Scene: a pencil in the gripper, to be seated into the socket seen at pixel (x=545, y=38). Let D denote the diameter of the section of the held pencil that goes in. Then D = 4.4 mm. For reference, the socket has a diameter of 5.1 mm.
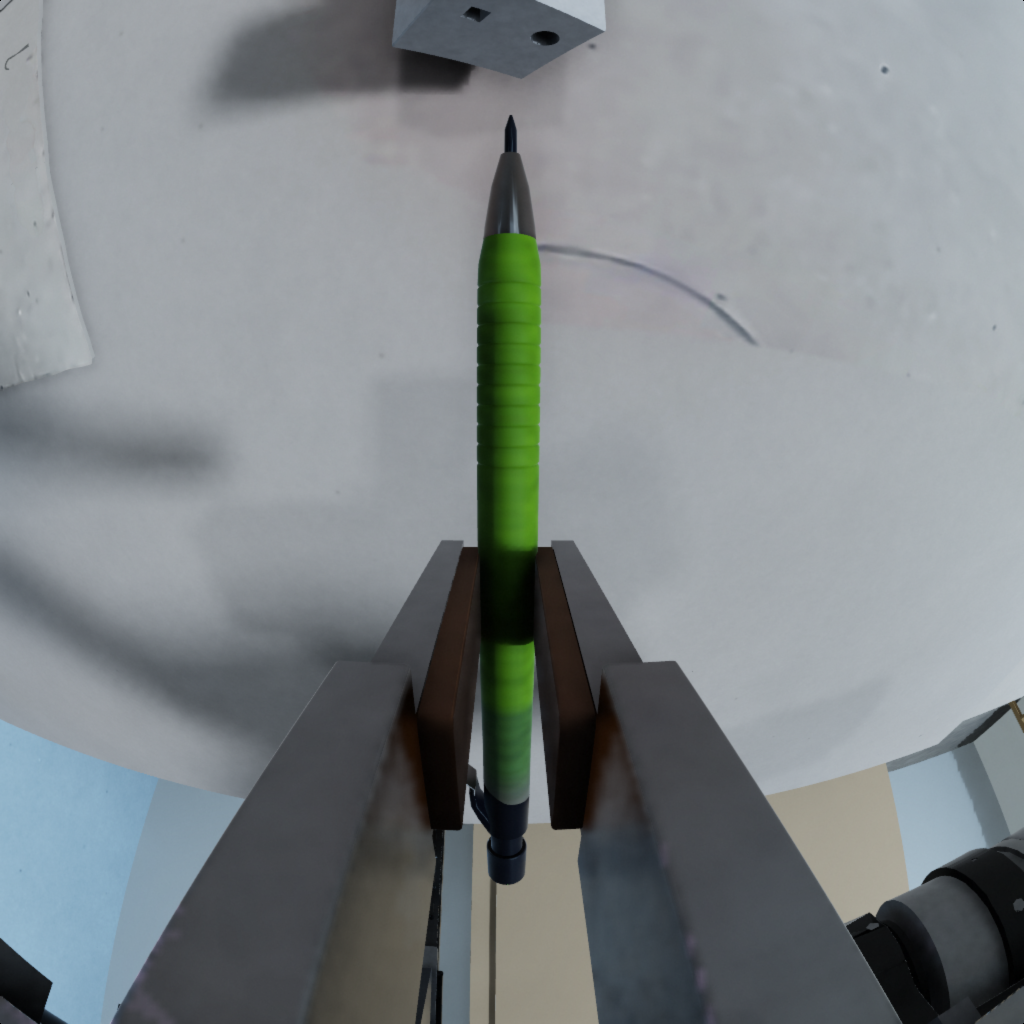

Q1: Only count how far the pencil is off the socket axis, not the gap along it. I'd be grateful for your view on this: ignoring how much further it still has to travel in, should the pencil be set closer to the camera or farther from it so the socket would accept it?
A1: farther
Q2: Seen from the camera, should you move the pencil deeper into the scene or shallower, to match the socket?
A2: Deeper
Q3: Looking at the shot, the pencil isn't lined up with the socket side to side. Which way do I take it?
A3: Right
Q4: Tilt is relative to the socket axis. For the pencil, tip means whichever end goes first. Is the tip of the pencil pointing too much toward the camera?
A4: No
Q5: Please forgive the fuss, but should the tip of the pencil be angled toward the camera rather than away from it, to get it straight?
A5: Yes
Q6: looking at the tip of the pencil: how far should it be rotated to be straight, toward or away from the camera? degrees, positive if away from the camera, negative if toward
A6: -4.8°
